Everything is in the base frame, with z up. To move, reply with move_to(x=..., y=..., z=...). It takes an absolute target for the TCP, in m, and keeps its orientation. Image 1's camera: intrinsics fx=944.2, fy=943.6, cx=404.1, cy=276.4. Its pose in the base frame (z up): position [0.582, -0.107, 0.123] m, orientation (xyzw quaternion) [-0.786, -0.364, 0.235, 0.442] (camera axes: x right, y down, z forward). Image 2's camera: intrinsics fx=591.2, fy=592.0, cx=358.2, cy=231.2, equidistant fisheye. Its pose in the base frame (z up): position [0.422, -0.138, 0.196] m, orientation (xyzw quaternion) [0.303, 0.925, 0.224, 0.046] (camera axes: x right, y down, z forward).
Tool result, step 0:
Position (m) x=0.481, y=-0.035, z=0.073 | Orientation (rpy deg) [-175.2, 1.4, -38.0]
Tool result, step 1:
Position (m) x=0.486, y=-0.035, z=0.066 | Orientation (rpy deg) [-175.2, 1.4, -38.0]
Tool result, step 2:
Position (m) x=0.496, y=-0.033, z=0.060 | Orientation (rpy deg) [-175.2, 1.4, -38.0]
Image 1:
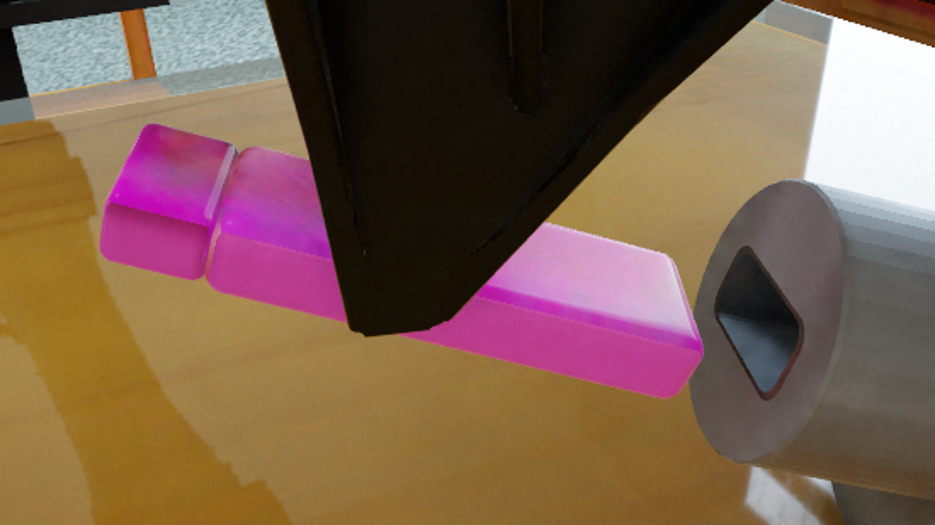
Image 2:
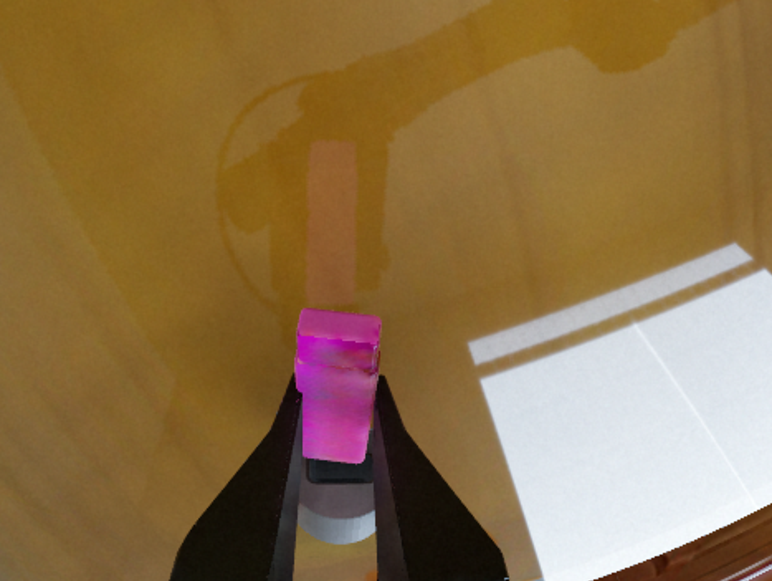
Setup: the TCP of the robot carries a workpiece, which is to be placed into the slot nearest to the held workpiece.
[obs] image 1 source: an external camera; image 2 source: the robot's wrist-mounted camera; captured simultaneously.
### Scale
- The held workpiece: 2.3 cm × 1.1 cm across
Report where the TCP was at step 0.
x=0.481, y=-0.035, z=0.073

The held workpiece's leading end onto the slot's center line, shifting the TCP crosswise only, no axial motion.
move_to(x=0.494, y=-0.031, z=0.062)

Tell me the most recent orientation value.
[-175.2, 1.4, -38.0]
